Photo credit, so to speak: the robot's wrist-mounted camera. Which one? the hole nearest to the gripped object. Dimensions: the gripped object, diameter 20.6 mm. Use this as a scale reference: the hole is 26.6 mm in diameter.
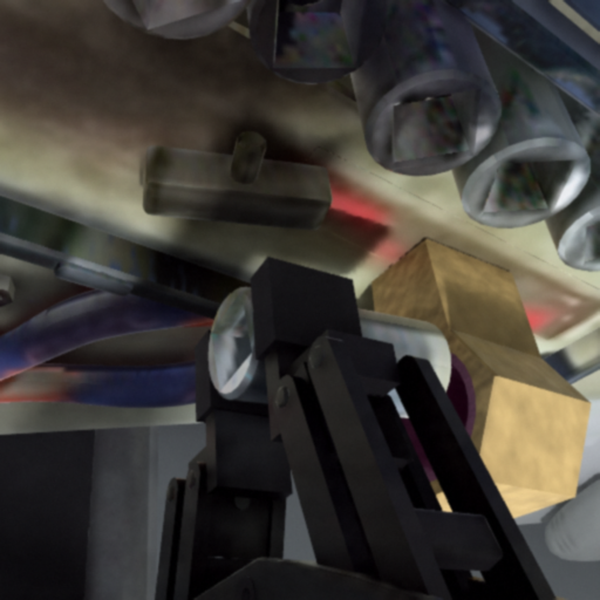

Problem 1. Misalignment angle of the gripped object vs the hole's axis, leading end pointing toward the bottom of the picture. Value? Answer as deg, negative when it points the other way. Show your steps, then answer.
Leading end at [419, 369]
30 mm back along its center line: [300, 352]
If it were straight, that would be at [304, 338]
The difference has a component of 14.5 px toward the bottom of the picture
At about 5.21 px/mm, that's 14.5 / 5.21 = 2.8 mm
Its tail end leans asin(2.8 / 30) = 5° that way, so its leading end points toward the top of the picture
=> -5

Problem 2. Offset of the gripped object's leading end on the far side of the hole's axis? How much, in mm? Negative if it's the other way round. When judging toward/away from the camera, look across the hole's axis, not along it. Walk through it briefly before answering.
Leading end at [419, 369], hole at [424, 413]
Gap along the axis ≈ 11.3 mm
Pushed straight in, it lands at [457, 380]
Its miss has a component of 24.0 px nearer to the camera
Scale that way ≈ 3.13 px/mm
Offset = 24.0 / 3.13 = 7.7 mm
=> -7.7

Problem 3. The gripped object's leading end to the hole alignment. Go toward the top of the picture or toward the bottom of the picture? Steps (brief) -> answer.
Leading end at [419, 369], hole at [424, 413]
Gap along the axis ≈ 11.3 mm
Pushed straight in, it lands at [457, 380]
Its miss has a component of 40.6 px toward the top of the picture
Scale that way ≈ 4.44 px/mm
Offset = 40.6 / 4.44 = 9.1 mm
=> down
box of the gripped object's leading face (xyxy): [388, 321, 454, 419]
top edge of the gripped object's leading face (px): [427, 321]
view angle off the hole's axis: 47 deg
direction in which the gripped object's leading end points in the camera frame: [0.85, 0.16, 0.51]
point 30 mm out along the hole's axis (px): [319, 389]
